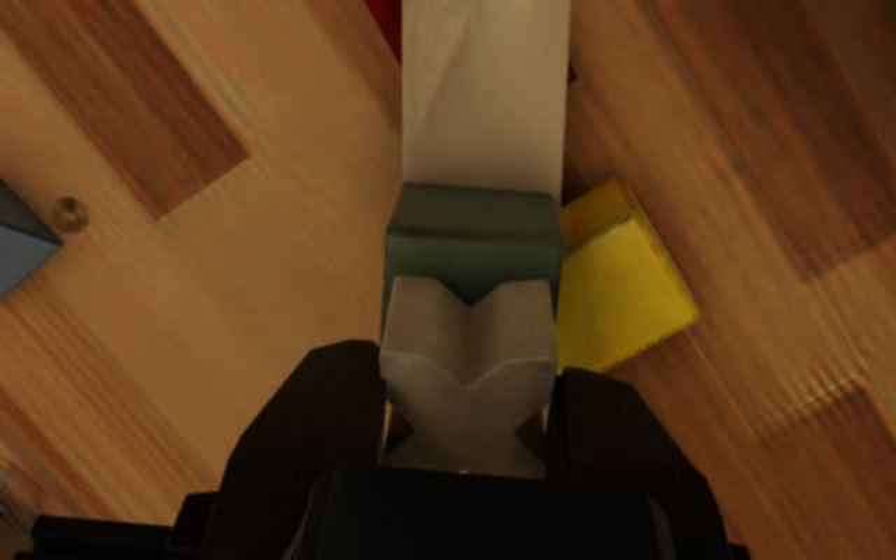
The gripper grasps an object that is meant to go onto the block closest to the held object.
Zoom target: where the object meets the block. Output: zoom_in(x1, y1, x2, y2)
zoom_in(240, 160, 640, 560)
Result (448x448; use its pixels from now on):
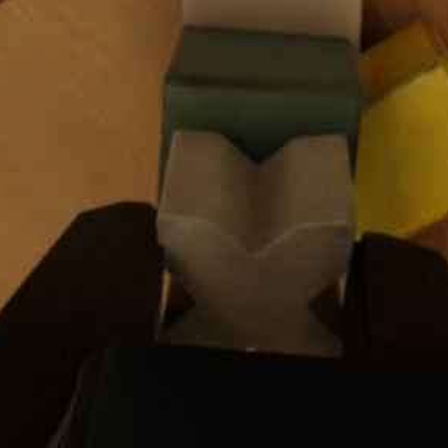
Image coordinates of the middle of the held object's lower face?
[257, 206]
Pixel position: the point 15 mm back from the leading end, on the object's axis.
[254, 263]
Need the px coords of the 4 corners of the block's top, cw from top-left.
[163, 73], [366, 90], [344, 278], [152, 262]
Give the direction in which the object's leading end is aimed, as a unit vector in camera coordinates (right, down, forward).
[0.04, -0.44, 0.90]
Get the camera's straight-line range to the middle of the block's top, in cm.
16.5 cm
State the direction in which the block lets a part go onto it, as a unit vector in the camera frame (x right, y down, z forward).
[0.03, -0.35, 0.94]
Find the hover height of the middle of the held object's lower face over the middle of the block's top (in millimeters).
2.1
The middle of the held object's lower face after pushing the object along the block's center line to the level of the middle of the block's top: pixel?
[257, 201]
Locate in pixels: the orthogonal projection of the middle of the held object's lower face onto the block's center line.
[256, 184]
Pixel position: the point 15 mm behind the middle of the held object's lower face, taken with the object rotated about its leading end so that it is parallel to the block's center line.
[256, 253]
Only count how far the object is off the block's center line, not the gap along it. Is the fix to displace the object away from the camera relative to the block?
No
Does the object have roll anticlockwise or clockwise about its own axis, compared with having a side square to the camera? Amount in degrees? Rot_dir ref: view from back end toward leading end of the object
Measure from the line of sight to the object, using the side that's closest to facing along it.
0 degrees
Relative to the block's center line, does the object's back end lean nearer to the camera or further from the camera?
further
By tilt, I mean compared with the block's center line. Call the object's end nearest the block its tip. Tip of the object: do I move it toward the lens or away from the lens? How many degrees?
Away from the lens, 6°
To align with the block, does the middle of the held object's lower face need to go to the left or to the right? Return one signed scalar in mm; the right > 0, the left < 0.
-0.2
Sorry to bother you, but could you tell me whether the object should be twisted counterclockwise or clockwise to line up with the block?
Clockwise
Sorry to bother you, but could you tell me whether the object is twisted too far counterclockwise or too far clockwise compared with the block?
Counterclockwise
